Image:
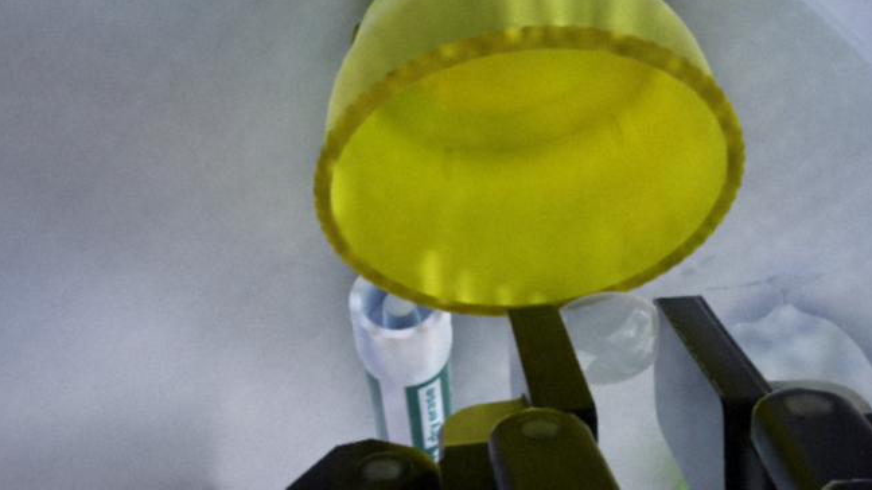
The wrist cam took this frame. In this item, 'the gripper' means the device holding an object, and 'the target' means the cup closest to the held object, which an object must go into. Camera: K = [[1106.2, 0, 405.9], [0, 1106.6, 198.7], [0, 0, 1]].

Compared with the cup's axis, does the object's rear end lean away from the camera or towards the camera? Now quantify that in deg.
towards, 3.5°

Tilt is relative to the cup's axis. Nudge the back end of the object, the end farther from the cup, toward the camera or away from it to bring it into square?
Away from it

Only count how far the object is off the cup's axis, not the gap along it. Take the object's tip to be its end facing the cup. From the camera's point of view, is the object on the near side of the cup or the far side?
The far side.

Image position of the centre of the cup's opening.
[528, 197]

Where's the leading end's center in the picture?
[600, 325]

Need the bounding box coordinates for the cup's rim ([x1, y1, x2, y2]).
[331, 51, 727, 309]

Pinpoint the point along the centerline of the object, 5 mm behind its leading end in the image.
[606, 351]

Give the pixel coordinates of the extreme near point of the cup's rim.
[500, 55]

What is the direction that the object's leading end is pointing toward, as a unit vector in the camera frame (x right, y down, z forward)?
[-0.06, -0.72, 0.70]

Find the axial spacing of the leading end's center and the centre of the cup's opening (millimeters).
3.1 mm

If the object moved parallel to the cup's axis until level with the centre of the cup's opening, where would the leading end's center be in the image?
[597, 308]

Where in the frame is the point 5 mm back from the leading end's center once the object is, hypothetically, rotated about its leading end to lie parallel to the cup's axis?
[605, 352]
